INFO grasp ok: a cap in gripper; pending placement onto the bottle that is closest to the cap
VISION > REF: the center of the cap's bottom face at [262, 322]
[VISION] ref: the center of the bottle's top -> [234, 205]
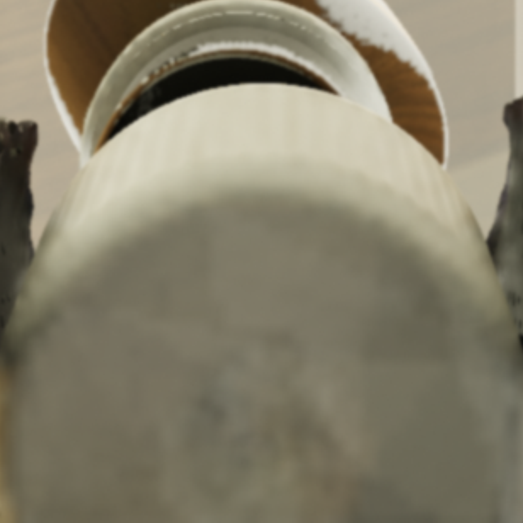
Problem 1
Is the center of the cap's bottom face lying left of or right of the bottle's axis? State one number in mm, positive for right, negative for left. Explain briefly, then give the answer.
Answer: Leading end at [262, 322], bottle at [234, 205]
Gap along the axis ≈ 27.3 mm
Pushed straight on, it lands at [266, 206]
Its miss has a component of 32.0 px right
Scale that way ≈ 11.98 px/mm
Offset = 32.0 / 11.98 = 2.7 mm
Answer: 2.7
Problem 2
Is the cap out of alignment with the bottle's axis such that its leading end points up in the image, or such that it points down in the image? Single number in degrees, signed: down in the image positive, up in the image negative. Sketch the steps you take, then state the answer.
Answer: Leading end at [262, 322]
10 mm back along its center line: [261, 398]
If it were straight, that would be at [260, 385]
The difference has a component of 13.2 px down in the image
At about 18.58 px/mm, that's 13.2 / 18.58 = 0.7 mm
Its back end leans asin(0.7 / 10) = 4° that way, so its leading end points up in the image
Answer: -4
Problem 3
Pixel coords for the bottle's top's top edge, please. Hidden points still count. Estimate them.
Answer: [234, 50]
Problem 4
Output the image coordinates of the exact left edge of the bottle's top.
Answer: [83, 205]
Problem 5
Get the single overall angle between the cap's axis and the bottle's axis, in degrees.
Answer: 4
